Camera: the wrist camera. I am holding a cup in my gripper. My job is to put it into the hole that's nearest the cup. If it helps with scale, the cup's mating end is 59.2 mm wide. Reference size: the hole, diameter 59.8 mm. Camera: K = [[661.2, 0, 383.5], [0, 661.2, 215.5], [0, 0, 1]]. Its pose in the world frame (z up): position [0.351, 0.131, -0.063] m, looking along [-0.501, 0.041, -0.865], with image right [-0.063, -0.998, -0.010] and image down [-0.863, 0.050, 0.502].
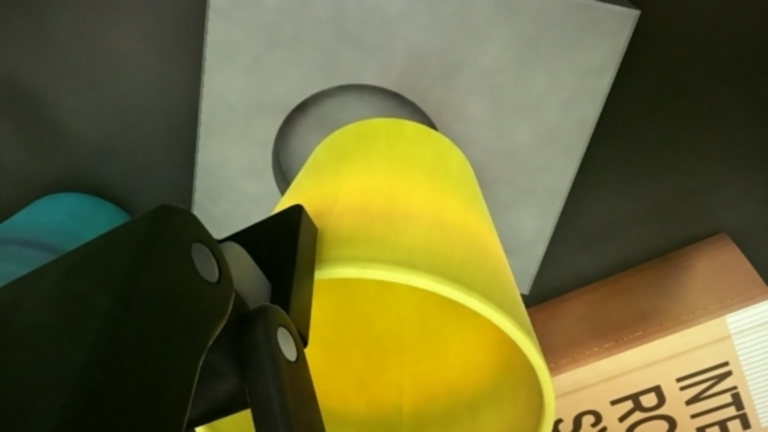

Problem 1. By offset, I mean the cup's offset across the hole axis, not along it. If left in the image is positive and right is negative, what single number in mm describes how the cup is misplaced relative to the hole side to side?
-10 mm
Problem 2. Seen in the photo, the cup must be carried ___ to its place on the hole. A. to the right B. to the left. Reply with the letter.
B
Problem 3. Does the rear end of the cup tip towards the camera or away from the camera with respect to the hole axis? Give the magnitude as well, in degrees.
4° away
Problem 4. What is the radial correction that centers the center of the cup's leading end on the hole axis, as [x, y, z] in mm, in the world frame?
[1.1, 10.4, 0.0]
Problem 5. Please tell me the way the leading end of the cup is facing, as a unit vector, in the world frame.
[0.07, -0.07, -1.00]
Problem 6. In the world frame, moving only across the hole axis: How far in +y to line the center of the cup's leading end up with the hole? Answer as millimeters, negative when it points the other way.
10
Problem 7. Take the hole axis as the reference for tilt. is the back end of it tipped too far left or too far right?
left
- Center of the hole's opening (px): [359, 166]
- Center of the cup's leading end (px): [389, 194]
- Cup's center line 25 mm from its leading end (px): [383, 240]
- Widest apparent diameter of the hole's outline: 175 px
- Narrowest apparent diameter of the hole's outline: 154 px
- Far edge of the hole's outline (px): [356, 240]
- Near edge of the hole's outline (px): [362, 82]
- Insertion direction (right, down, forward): [0.01, -0.50, 0.86]
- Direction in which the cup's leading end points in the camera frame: [0.07, -0.56, 0.82]
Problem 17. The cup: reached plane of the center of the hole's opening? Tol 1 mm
No
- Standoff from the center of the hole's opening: 19 mm
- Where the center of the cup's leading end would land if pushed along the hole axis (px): [389, 167]
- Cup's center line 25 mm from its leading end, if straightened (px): [389, 235]
